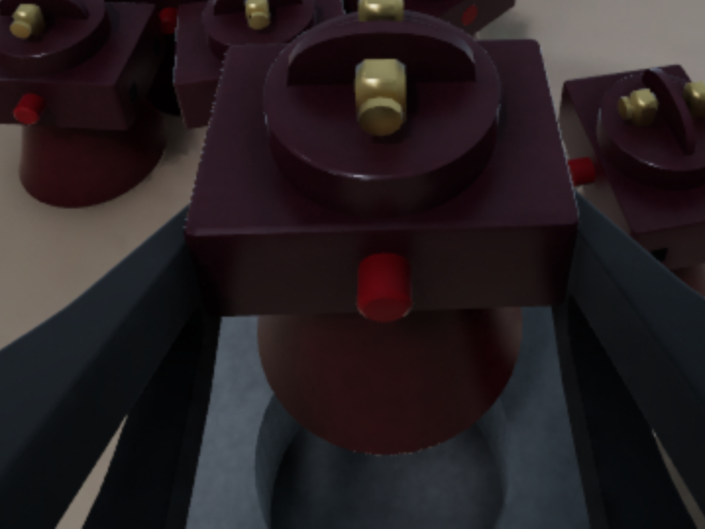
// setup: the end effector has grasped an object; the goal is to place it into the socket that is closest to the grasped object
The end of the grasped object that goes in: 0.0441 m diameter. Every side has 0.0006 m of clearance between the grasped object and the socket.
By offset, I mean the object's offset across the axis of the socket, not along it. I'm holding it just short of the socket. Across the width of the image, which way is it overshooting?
To the right.

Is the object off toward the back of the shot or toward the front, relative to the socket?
Toward the back

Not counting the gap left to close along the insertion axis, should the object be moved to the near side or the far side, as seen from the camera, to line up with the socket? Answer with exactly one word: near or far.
near

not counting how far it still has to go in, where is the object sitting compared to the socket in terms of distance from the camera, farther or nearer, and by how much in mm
farther, 10 mm
